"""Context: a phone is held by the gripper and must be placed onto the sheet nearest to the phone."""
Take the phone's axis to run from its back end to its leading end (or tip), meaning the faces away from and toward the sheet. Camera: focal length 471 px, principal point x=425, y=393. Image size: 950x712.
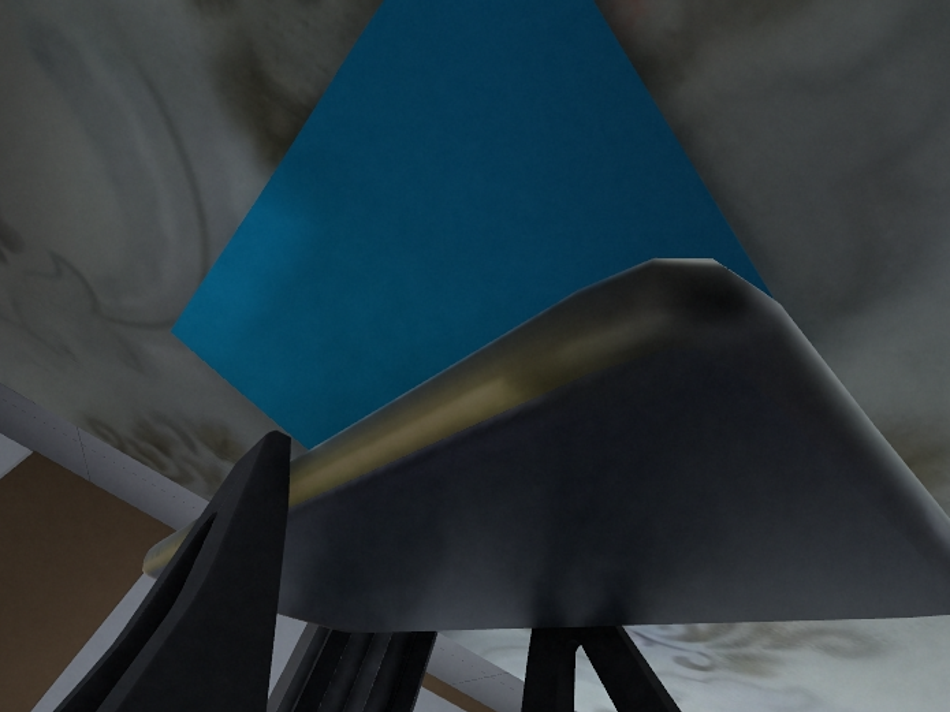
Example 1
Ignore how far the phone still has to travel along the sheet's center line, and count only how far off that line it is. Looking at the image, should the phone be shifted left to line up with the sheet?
Yes
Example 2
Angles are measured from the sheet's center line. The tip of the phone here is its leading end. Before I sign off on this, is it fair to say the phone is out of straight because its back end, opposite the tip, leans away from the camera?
Yes
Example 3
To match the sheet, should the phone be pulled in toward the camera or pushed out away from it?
Pulled in
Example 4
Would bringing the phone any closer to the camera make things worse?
No
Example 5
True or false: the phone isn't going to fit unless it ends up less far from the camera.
True
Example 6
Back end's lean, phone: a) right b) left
a
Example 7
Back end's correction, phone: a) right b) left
b
